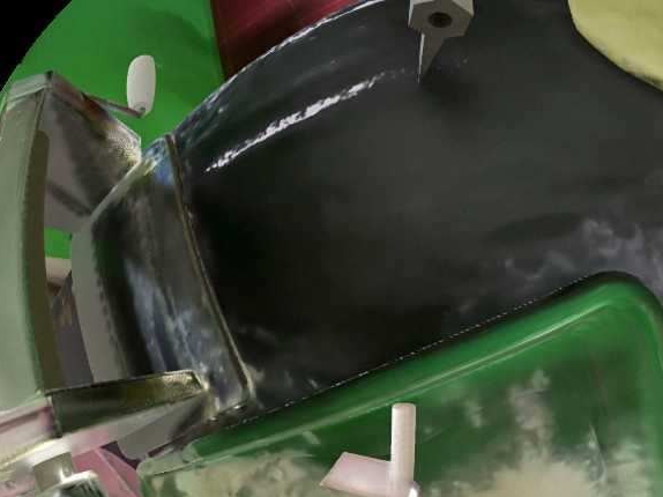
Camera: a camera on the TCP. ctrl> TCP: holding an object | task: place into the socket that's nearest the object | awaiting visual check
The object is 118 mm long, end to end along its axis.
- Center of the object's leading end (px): (404, 406)
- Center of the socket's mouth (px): (440, 20)
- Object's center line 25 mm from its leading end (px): (400, 484)
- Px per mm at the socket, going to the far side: 1.9
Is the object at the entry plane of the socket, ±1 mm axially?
No
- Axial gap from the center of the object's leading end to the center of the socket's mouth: 127 mm
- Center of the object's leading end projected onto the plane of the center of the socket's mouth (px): (422, 19)
